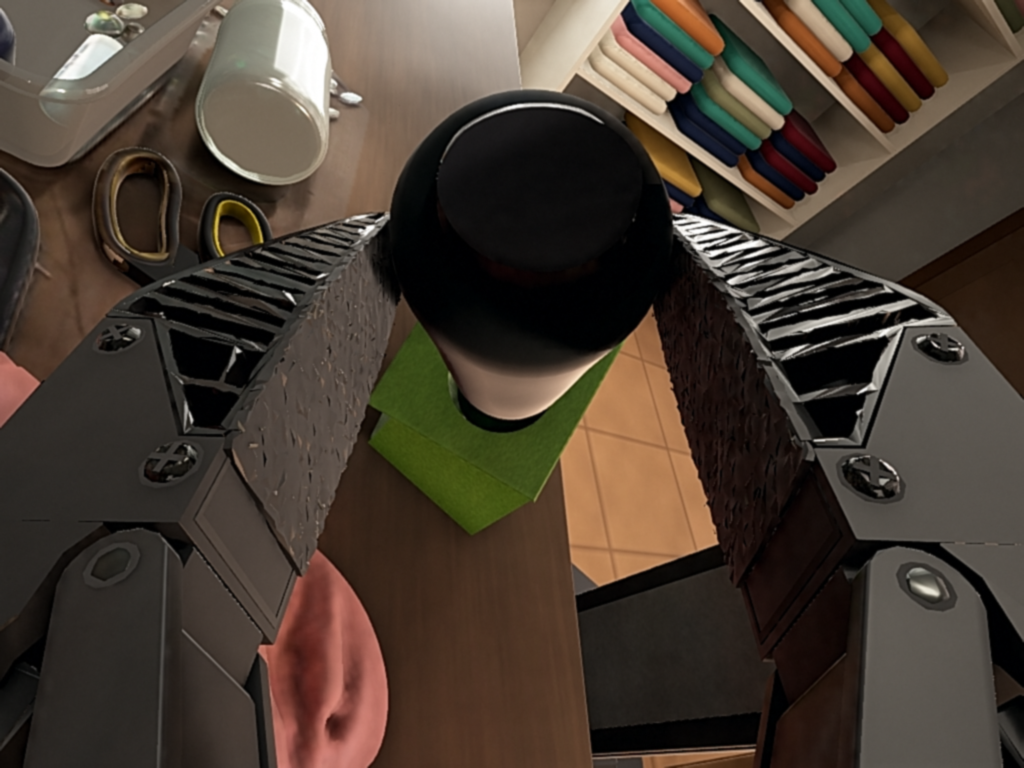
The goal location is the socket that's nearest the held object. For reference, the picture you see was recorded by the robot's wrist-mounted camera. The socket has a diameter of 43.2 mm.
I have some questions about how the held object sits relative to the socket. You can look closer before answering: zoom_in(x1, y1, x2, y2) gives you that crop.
zoom_in(310, 140, 680, 510)
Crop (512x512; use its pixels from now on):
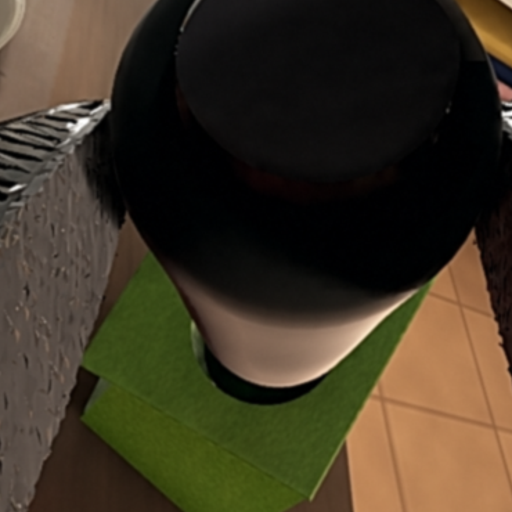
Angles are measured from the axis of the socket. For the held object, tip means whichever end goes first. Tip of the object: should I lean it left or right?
Right.
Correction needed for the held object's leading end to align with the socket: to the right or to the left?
left
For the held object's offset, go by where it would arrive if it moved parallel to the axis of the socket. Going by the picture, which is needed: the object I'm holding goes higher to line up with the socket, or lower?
lower
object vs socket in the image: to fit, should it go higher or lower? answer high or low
low
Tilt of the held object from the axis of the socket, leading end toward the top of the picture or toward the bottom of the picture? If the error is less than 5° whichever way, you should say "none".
none
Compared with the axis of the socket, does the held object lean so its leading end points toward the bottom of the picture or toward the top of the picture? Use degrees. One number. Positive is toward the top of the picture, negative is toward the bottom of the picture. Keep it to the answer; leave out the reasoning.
-1
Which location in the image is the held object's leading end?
[276, 321]
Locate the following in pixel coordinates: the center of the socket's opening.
[266, 329]
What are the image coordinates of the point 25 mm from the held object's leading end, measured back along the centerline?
[279, 299]
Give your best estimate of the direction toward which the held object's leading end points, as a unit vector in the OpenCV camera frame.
[-0.04, 0.19, 0.98]
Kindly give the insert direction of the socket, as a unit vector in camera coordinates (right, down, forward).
[0.02, 0.18, 0.98]
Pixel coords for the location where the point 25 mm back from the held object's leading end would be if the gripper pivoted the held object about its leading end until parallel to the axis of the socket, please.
[273, 300]
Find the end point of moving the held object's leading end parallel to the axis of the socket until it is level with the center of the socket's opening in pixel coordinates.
[277, 326]
